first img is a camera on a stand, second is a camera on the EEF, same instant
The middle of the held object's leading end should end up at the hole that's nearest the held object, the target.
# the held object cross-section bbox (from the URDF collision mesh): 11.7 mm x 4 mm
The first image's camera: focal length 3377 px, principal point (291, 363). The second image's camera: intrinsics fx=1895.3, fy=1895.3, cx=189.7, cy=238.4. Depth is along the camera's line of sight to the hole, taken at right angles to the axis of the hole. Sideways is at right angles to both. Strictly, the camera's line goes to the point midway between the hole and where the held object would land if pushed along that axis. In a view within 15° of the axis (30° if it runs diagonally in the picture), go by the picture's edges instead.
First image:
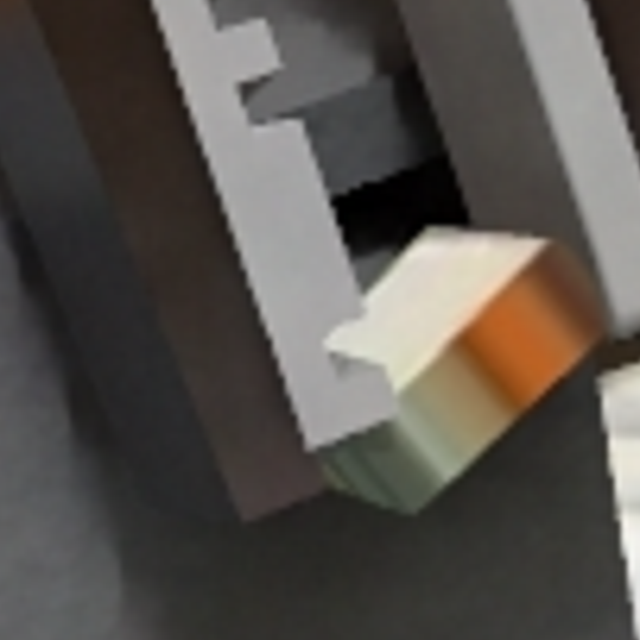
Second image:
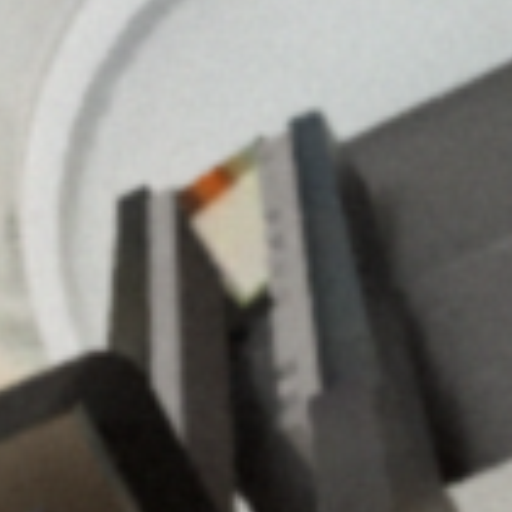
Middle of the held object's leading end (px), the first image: (361, 349)
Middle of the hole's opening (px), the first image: (350, 241)
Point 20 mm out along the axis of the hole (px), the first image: (597, 388)
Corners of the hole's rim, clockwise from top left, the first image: (215, 240), (463, 146), (479, 242), (235, 338)
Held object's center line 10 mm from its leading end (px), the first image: (448, 369)
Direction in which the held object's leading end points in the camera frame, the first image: [-0.33, -0.08, 0.94]
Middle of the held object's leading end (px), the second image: (280, 269)
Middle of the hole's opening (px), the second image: (276, 319)
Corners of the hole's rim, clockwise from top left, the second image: (229, 333), (328, 287), (325, 304), (223, 350)
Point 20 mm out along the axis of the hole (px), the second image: (187, 163)
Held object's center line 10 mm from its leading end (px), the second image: (241, 201)
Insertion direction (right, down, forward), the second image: [0.48, 0.84, 0.25]
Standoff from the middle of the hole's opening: 0.40 cm
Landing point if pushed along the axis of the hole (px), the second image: (297, 299)
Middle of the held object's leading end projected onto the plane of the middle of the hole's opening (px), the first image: (317, 321)
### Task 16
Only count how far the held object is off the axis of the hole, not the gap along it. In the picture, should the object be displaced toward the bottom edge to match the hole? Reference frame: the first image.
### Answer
No
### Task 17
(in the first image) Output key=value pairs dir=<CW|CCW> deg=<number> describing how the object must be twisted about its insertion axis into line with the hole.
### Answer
dir=CW deg=23
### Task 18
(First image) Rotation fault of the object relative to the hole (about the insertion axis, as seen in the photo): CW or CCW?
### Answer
CCW
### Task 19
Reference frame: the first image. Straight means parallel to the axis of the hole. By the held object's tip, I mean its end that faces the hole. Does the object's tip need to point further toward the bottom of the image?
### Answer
No
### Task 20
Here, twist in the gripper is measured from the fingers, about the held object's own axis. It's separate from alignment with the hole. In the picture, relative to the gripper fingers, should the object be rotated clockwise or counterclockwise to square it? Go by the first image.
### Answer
It should be rotated clockwise.
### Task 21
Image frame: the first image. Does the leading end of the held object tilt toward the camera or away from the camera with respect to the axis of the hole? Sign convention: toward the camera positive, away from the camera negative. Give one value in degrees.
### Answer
-15
